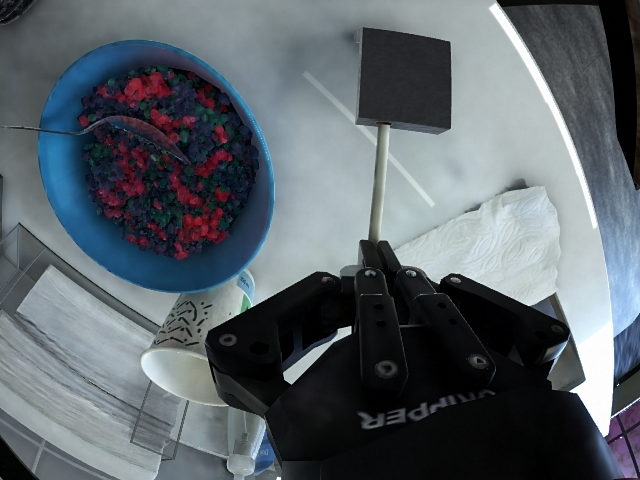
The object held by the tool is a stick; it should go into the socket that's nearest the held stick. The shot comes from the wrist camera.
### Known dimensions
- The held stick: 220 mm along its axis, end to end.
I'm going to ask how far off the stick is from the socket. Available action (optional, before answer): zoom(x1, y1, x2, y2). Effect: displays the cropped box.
zoom(320, 90, 420, 190)
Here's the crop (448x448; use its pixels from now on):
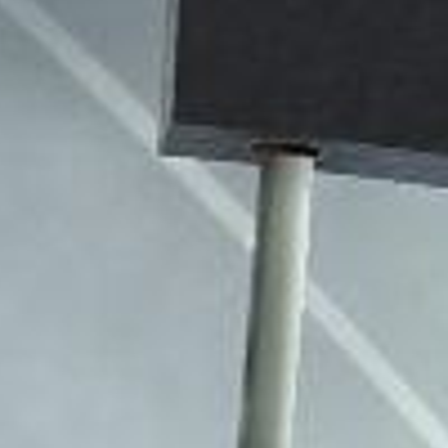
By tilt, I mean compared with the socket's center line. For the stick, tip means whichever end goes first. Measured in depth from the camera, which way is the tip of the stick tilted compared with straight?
Toward the camera
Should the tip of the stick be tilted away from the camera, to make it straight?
Yes
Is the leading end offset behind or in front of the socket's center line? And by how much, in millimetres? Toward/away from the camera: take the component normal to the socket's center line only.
Unclear from this view: somewhere between 7 mm in front and 4 mm behind. I'd look again from closer, or from another side.
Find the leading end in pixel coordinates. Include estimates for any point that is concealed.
(286, 152)
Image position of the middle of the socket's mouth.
(285, 150)
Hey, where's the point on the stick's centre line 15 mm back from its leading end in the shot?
(276, 287)
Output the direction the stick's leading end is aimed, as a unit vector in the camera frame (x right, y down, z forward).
[0.03, -0.92, -0.40]
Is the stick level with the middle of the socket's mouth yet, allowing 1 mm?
Yes
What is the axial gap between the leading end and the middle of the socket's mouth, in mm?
1
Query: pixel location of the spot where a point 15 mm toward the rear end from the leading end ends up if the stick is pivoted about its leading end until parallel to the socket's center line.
(278, 287)
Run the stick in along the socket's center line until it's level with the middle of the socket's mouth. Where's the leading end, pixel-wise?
(286, 147)
